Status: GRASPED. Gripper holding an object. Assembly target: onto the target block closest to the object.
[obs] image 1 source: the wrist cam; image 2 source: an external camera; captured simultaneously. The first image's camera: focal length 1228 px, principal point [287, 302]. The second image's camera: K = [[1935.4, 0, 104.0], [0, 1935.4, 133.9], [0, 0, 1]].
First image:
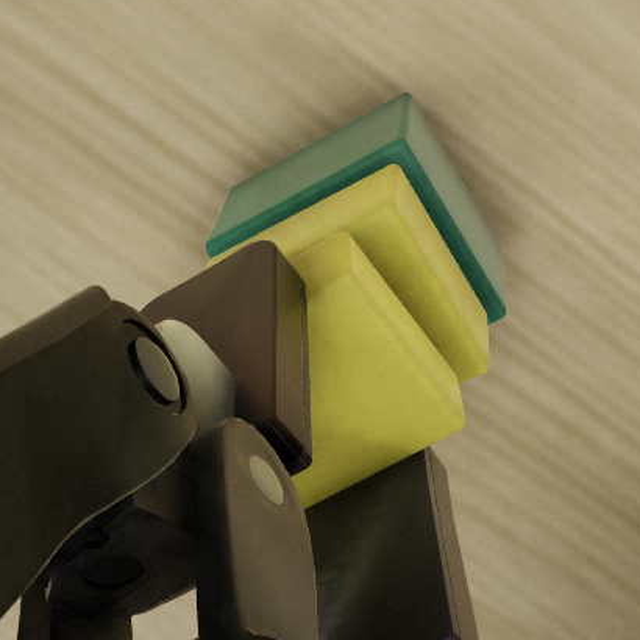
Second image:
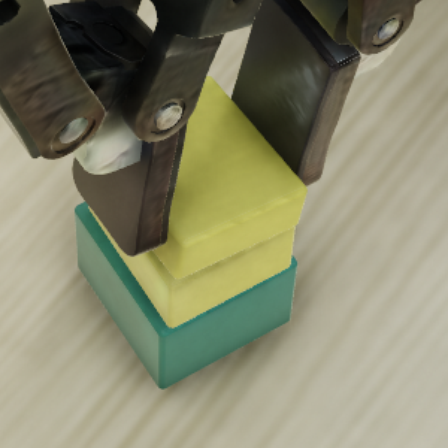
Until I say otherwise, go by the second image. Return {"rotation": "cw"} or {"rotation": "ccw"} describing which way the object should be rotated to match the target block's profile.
{"rotation": "cw"}

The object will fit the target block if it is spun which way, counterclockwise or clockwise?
clockwise

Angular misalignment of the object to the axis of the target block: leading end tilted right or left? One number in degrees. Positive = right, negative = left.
-7

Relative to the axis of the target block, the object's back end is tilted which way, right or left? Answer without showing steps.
Right

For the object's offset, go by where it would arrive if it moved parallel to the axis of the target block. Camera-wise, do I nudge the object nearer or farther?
farther

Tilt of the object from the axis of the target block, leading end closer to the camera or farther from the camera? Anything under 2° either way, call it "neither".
Closer
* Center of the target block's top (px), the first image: [338, 341]
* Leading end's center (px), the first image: [299, 361]
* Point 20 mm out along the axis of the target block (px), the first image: [324, 418]
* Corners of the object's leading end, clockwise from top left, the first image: [135, 347], [344, 225], [459, 375], [259, 480]
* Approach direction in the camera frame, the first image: [0.12, -0.44, 0.89]
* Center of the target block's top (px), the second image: [190, 192]
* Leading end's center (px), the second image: [189, 193]
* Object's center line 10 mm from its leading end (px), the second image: [197, 158]
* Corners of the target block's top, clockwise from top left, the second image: [83, 162], [208, 100], [299, 222], [170, 289]
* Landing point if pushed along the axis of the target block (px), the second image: [188, 212]
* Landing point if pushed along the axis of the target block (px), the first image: [304, 337]

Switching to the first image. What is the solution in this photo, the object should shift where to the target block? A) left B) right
B

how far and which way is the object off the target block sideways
4.5 mm left
